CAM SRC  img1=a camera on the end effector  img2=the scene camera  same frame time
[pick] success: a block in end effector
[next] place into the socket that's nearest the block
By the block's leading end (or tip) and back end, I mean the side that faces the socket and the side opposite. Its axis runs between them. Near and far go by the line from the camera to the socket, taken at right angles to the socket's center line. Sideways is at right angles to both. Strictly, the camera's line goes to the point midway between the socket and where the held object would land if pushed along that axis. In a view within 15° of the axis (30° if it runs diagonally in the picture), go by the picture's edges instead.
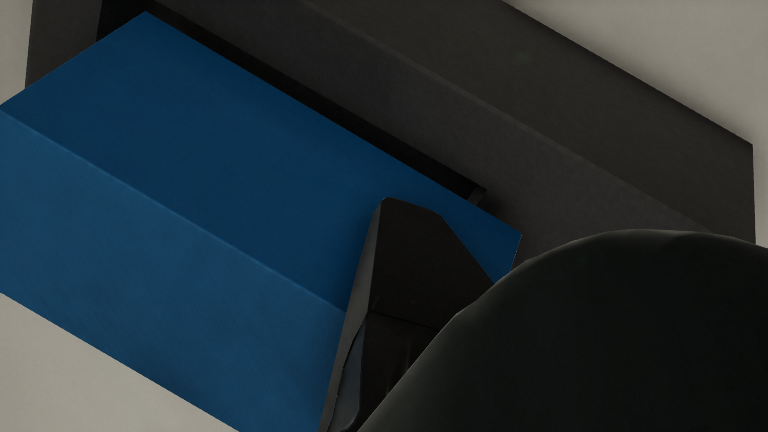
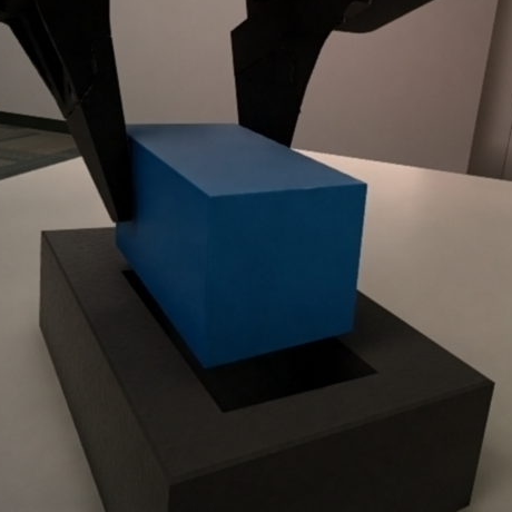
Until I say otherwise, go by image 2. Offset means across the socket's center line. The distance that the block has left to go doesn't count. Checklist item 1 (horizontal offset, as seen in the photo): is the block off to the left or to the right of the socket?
Left

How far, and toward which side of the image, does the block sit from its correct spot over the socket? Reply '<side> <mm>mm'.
left 4.9mm

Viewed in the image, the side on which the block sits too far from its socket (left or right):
Left

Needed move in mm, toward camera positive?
8.5 mm

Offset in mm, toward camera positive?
-8.5 mm

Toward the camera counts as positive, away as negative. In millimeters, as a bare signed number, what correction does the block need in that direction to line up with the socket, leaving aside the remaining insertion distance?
8.5

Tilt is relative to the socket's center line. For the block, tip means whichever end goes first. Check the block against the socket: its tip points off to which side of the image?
Right

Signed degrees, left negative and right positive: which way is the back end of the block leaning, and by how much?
-3°

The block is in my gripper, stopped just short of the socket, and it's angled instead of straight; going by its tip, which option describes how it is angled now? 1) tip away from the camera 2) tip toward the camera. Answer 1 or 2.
1

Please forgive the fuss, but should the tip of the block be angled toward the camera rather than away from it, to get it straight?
Yes
